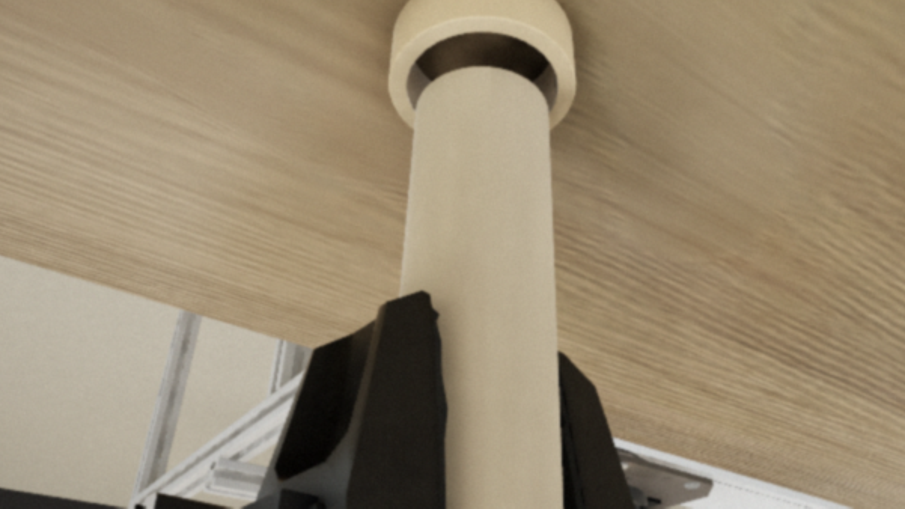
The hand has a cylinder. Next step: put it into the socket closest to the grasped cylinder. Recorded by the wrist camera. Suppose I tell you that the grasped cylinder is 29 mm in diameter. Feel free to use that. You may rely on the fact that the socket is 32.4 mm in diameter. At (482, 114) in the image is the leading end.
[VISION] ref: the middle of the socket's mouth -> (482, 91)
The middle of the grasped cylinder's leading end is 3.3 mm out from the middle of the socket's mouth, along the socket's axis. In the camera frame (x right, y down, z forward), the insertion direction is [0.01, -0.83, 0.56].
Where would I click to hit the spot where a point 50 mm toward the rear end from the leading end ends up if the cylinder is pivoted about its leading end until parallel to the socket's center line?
(481, 315)

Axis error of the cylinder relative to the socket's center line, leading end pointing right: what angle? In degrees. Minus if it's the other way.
0.8

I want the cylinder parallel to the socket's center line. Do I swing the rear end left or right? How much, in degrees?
right, 0.8°

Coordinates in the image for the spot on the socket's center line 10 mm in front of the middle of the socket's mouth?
(481, 125)

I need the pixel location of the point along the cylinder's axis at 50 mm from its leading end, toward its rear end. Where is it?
(477, 316)

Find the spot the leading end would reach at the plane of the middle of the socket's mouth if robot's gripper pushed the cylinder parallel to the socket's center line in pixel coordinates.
(482, 103)

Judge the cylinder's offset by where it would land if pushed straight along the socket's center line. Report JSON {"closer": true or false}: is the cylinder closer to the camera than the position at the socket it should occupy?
{"closer": false}

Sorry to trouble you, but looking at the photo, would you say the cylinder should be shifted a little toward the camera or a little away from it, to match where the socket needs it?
toward

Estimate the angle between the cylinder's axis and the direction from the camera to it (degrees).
47.0°

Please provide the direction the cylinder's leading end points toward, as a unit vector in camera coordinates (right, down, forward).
[0.02, -0.83, 0.56]

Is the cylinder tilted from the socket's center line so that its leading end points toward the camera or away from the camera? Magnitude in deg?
toward, 0.2°

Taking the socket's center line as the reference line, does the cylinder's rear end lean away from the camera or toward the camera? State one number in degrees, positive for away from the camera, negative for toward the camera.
0.2

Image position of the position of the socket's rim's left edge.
(406, 91)

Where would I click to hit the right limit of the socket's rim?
(557, 92)
